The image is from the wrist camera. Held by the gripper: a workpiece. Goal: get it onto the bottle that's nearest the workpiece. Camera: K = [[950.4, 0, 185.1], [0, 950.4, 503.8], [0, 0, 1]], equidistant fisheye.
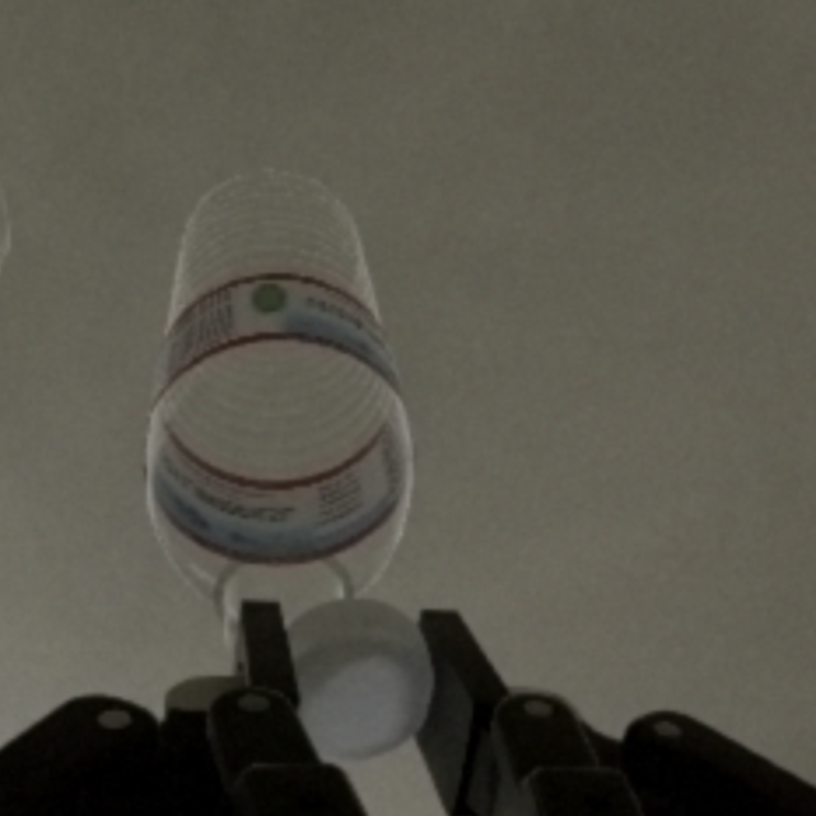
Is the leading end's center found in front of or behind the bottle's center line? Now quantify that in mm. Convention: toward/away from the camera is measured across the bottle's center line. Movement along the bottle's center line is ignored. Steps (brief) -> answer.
Leading end at (348, 664), bottle at (285, 635)
Gap along the axis ≈ 10.8 mm
Pushed straight on, it lands at (343, 622)
Its miss has a component of 9.3 px toward the viewer
Scale that way ≈ 3.76 px/mm
Offset = 9.3 / 3.76 = 2.5 mm
So: 2.5 mm in front
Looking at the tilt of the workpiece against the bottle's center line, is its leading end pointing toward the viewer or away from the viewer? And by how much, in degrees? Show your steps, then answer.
Leading end at (348, 664)
10 mm back along its center line: (355, 698)
If it were straight, that would be at (352, 707)
The difference has a component of 7.7 px toward the viewer
At about 3.79 px/mm, that's 7.7 / 3.79 = 2.0 mm
Its rear end leans asin(2.0 / 10) = 12° that way, so its leading end points away from the viewer
So: 12° away
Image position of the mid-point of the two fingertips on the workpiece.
(342, 652)
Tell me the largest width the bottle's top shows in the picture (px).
120
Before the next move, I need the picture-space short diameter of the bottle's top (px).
83
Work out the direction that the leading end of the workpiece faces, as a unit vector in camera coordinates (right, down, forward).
[0.03, -0.43, 0.90]
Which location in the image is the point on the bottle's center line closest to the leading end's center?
(286, 678)
